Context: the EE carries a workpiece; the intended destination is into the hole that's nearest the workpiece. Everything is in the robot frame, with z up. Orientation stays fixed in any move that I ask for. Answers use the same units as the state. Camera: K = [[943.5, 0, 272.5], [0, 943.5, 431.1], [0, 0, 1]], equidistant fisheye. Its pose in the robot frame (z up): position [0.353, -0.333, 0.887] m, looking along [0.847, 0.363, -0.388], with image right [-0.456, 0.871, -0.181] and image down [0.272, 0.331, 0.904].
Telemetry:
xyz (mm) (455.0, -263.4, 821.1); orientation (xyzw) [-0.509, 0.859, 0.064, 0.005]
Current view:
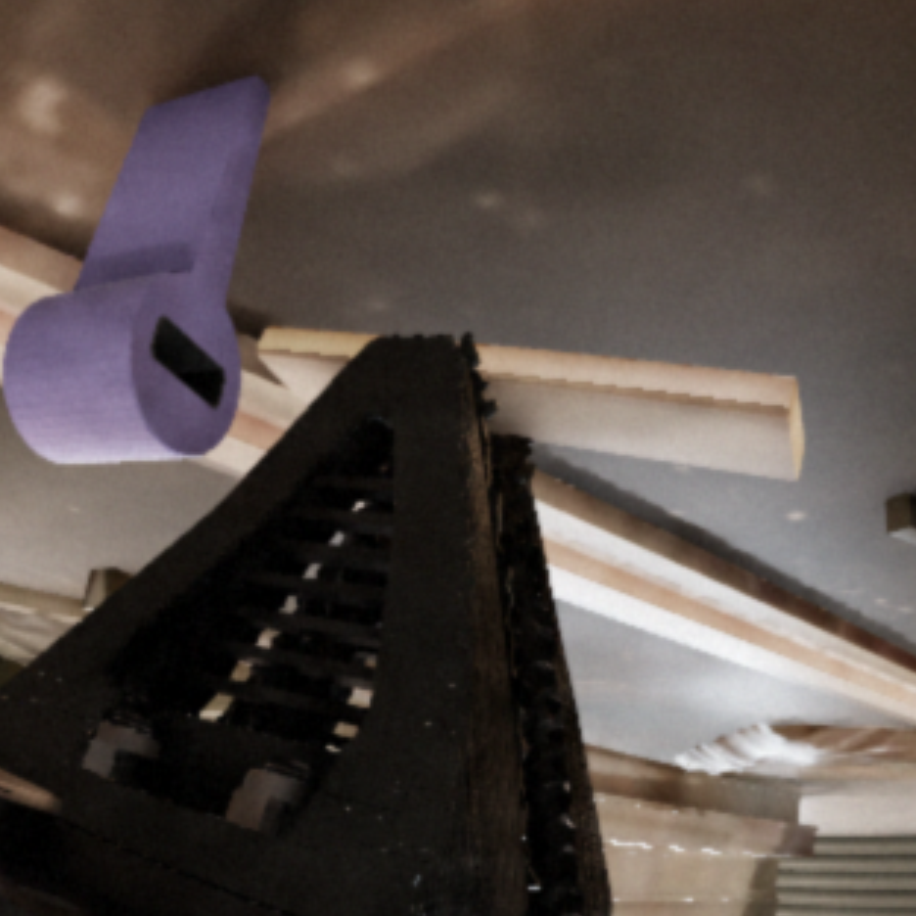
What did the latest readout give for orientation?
[-0.509, 0.859, 0.064, 0.005]
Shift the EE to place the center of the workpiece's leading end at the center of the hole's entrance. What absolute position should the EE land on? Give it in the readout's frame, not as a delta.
(473.4, -274.7, 817.8)
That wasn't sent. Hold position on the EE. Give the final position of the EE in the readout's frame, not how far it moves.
(455.0, -263.4, 821.1)
